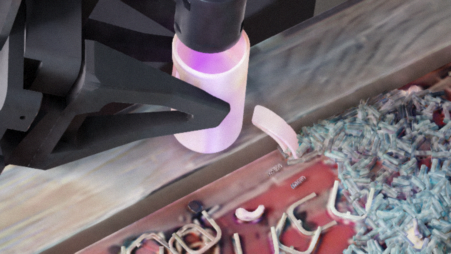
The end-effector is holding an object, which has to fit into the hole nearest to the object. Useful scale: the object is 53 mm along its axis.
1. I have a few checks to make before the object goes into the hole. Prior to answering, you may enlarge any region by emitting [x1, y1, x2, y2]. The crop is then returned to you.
[130, 0, 270, 140]
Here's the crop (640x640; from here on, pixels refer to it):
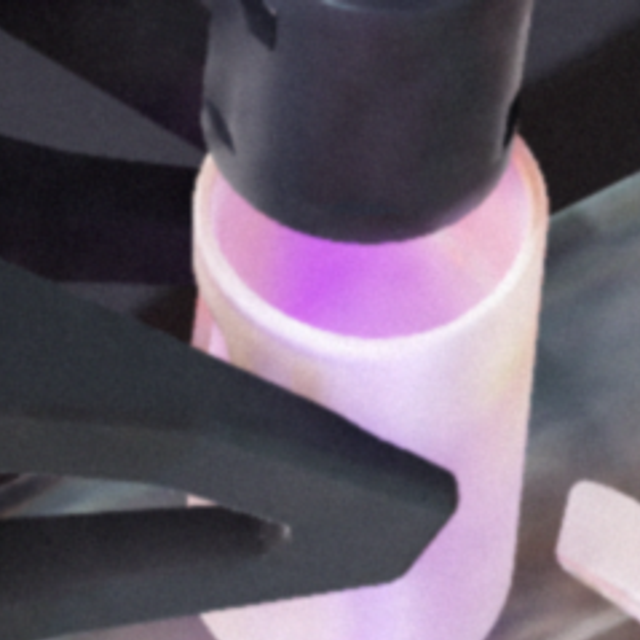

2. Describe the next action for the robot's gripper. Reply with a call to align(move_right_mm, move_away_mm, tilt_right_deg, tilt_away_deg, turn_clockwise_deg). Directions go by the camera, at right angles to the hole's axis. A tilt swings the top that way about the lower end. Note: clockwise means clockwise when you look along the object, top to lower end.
align(1.5, -2.1, -2, -3, 0)

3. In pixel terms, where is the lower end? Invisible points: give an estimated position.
[358, 127]

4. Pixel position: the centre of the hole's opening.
[371, 205]

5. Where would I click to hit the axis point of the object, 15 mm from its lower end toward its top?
[371, 15]

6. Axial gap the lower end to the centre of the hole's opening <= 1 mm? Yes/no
no

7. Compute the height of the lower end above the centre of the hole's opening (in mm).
8 mm

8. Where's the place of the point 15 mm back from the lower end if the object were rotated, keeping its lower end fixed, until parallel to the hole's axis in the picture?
[363, 21]

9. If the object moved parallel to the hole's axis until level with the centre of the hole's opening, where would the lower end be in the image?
[354, 184]
